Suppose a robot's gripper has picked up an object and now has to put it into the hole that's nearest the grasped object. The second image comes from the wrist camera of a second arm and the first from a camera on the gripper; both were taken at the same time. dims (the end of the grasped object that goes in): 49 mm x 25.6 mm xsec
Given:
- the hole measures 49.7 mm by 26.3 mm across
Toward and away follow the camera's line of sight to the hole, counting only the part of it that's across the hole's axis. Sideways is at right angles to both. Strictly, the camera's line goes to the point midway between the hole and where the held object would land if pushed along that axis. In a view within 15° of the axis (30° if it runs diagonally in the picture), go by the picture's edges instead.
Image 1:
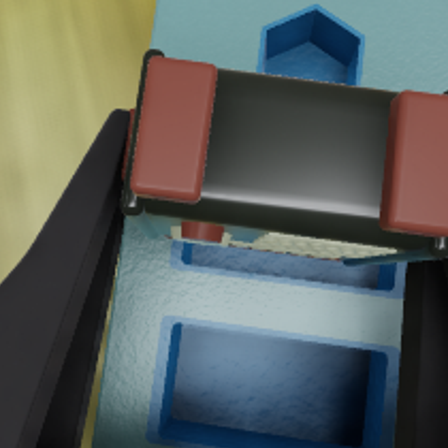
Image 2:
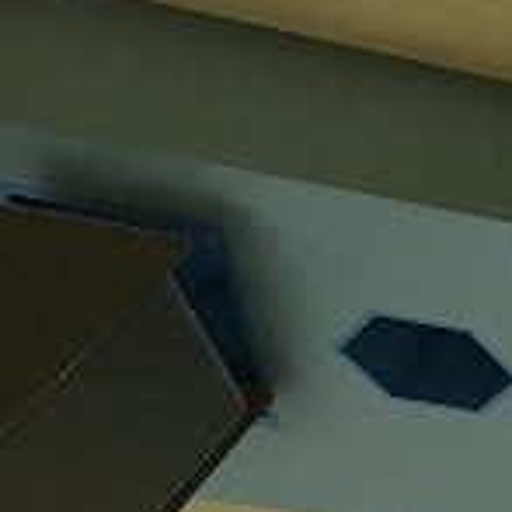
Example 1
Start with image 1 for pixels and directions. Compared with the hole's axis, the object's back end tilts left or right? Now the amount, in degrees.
6.1° right
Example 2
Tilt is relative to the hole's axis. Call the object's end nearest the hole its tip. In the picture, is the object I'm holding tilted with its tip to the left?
Yes
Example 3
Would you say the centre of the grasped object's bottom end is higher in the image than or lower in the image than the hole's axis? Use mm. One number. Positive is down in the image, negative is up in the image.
-5.3
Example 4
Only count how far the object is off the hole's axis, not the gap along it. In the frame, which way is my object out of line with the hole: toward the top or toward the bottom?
top
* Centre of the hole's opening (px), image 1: [291, 222]
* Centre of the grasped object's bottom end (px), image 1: [255, 198]
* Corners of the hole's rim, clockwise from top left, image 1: [195, 155], [404, 179], [394, 292], [180, 264]
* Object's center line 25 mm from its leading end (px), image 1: [268, 183]
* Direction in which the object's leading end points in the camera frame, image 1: [-0.01, 0.14, 0.99]
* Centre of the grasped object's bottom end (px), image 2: [151, 299]
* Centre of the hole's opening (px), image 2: [148, 315]
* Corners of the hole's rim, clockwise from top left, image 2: [3, 192], [213, 232], [270, 419], [91, 389]
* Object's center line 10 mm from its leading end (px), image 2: [84, 364]
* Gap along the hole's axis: 2.4 mm
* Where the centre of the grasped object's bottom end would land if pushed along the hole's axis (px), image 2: [167, 286]
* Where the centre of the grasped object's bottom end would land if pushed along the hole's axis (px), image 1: [255, 200]
